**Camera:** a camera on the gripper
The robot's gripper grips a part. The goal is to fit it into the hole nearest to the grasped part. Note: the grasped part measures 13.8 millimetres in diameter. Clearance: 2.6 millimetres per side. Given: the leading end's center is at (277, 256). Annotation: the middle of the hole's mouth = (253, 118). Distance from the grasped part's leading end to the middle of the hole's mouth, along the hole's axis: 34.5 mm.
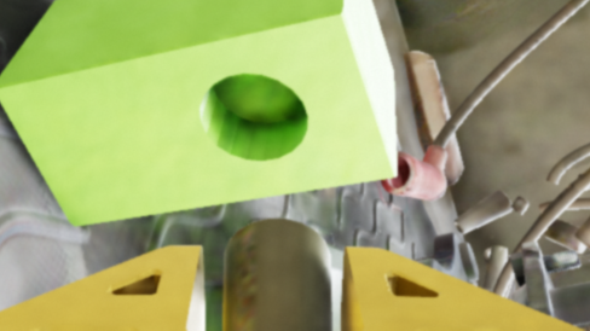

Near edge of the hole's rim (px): (260, 74)
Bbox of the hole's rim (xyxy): [200, 74, 307, 160]
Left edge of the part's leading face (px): (224, 249)
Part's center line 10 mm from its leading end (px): (277, 320)
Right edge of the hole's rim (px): (307, 129)
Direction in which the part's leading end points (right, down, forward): [0.03, -0.44, 0.89]
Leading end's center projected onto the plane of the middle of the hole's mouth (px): (299, 97)
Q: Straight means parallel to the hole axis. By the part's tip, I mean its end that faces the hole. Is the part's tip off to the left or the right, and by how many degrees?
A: The left, 6°
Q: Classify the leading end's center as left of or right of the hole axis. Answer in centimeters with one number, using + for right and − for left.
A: +0.71
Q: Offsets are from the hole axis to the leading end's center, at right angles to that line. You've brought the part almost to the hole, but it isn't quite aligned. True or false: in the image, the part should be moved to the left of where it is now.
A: True
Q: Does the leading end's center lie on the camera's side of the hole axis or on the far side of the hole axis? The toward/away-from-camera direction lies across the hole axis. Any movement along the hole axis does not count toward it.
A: Camera's side
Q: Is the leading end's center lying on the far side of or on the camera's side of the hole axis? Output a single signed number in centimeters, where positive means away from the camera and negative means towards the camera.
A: -0.64
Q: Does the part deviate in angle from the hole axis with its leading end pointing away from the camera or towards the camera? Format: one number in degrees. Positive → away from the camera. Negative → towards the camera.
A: +3
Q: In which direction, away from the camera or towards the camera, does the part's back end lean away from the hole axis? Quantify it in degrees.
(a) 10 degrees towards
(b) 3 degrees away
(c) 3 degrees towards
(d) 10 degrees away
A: c
